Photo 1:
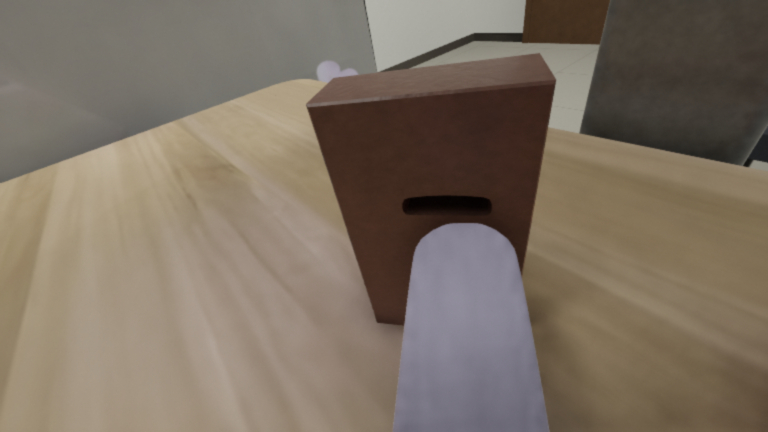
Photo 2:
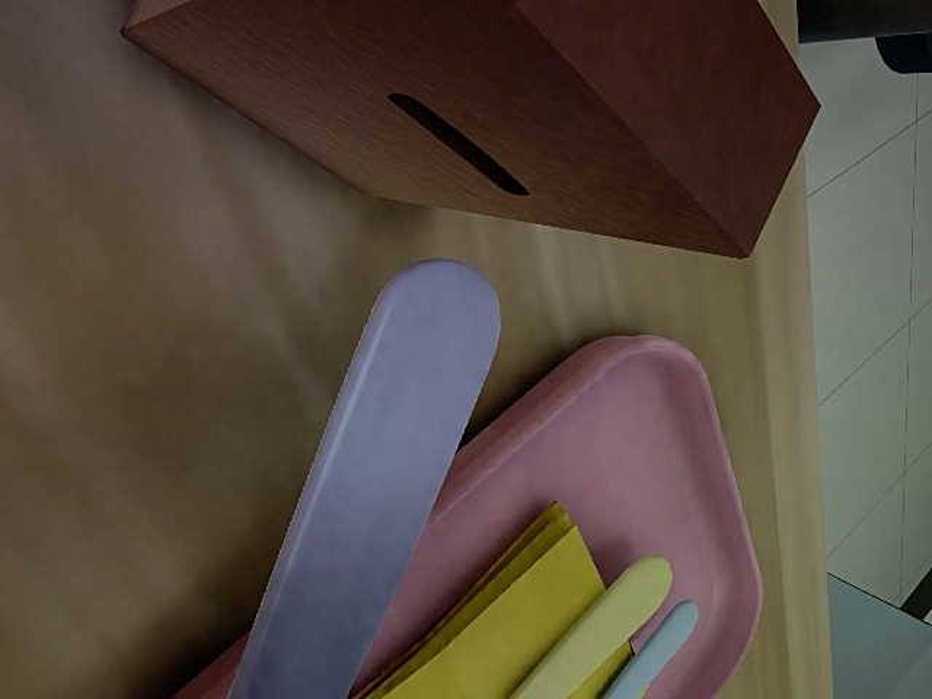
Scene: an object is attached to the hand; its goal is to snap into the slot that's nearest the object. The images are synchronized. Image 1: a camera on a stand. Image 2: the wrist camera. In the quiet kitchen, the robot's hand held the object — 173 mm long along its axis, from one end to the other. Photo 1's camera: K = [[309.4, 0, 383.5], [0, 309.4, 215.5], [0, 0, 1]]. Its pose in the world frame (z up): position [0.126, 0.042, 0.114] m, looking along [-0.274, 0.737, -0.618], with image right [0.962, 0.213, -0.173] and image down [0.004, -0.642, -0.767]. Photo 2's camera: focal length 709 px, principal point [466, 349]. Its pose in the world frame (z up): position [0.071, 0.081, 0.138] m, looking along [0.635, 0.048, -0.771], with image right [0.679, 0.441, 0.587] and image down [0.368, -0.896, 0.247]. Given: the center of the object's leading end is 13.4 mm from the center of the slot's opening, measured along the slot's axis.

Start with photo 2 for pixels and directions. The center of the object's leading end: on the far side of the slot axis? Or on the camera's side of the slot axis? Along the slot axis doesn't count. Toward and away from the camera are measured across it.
Camera's side

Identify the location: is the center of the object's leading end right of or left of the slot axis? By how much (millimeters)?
Right, 7.3 mm

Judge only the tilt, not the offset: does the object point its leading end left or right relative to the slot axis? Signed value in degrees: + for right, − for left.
-3

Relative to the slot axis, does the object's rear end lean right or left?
Right

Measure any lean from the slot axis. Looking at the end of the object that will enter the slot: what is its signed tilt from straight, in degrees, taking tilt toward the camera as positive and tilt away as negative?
-3°

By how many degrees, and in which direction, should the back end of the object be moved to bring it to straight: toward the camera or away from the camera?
3°, away from the camera
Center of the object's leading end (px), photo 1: [465, 225]
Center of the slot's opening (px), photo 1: [445, 205]
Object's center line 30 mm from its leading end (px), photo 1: [462, 352]
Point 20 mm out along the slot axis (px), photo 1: [439, 262]
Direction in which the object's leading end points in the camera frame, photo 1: [0.22, -0.58, 0.78]
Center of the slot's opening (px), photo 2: [465, 148]
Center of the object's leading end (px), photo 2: [470, 267]
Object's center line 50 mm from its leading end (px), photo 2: [304, 648]
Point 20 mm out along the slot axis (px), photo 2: [395, 289]
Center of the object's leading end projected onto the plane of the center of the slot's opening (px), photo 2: [517, 173]
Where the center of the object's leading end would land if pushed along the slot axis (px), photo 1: [466, 190]
